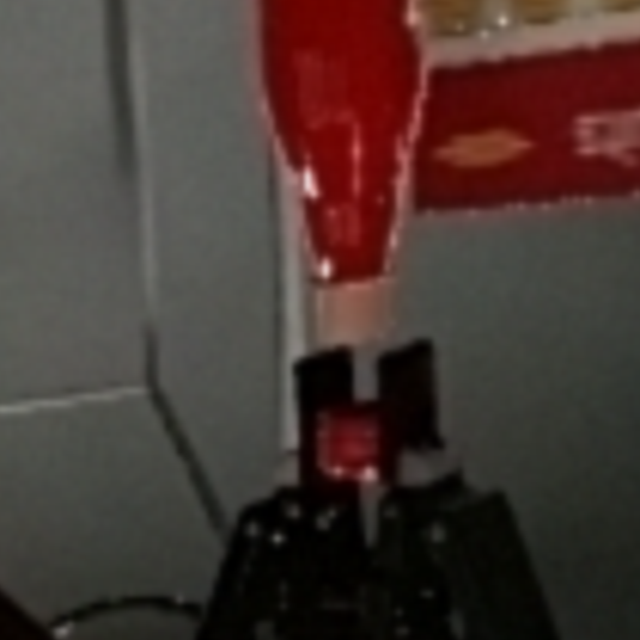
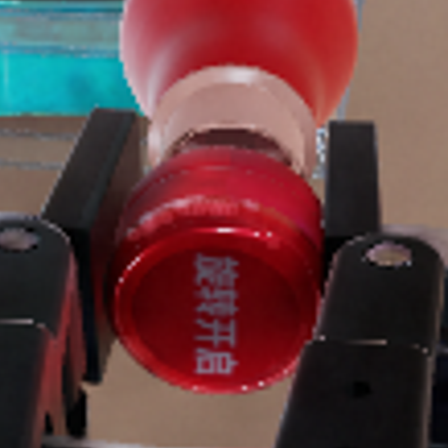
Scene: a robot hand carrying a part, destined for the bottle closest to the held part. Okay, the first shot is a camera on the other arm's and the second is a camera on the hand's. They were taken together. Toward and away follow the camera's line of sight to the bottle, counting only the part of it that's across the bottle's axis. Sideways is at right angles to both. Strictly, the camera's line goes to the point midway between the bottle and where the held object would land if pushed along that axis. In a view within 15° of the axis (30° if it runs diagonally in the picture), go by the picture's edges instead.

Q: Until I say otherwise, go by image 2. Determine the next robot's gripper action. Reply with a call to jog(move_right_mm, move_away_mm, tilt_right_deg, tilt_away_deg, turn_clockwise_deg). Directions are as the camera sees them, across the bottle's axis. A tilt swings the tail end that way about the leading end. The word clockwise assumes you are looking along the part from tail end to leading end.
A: jog(0.1, 4.5, 1, -3, 0)
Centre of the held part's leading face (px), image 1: [364, 407]
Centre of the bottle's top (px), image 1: [355, 336]
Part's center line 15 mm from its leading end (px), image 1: [364, 456]
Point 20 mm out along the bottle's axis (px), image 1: [356, 401]
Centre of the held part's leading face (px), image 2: [225, 236]
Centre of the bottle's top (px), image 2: [229, 191]
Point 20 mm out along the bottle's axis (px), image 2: [225, 253]
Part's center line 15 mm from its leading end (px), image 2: [218, 297]
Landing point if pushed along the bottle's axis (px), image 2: [231, 165]
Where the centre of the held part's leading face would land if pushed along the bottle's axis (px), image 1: [363, 333]

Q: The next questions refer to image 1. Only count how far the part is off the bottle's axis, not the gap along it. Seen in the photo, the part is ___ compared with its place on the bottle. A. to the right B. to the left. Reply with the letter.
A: A
